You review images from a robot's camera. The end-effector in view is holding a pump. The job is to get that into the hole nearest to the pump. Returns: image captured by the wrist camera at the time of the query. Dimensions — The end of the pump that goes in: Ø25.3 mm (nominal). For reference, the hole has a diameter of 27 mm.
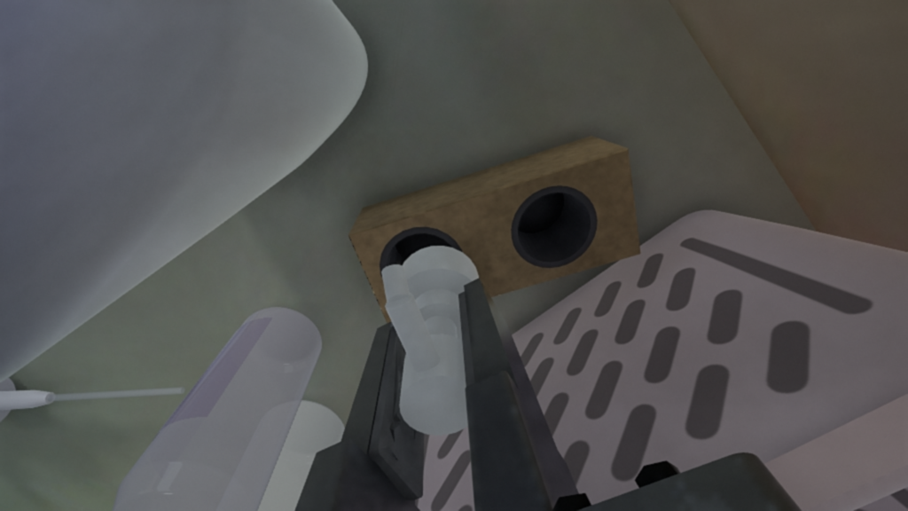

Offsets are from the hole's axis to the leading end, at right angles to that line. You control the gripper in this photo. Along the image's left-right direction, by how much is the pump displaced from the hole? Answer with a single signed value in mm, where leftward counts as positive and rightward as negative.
-5 mm

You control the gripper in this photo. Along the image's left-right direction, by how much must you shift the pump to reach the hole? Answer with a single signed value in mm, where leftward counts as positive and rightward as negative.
+5 mm

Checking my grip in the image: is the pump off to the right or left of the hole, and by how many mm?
Right, 5 mm

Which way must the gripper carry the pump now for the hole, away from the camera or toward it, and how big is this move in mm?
Away from the camera, 6 mm.

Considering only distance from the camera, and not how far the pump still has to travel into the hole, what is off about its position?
It is too close to the camera

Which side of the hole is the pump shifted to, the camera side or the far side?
The camera side, 6 mm.
